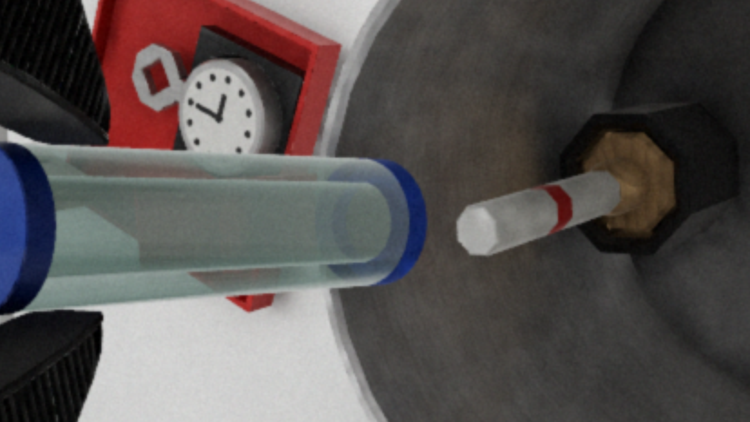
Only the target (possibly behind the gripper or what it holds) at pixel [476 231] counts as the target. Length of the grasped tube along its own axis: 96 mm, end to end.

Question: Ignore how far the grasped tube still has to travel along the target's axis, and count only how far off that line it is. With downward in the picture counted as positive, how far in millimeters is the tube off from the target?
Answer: -8.4 mm

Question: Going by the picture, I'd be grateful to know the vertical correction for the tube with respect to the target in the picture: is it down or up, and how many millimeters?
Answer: Down, 8.4 mm

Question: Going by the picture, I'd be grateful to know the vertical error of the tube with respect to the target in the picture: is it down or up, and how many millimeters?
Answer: Up, 8.4 mm

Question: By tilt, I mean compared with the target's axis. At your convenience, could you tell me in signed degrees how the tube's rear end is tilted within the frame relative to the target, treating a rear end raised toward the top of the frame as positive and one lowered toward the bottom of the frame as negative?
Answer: +9°

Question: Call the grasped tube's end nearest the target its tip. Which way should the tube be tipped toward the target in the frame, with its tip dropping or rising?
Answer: rising

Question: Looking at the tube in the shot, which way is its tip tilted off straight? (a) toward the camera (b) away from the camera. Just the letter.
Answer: a

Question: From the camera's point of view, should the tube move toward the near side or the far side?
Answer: Toward the near side.
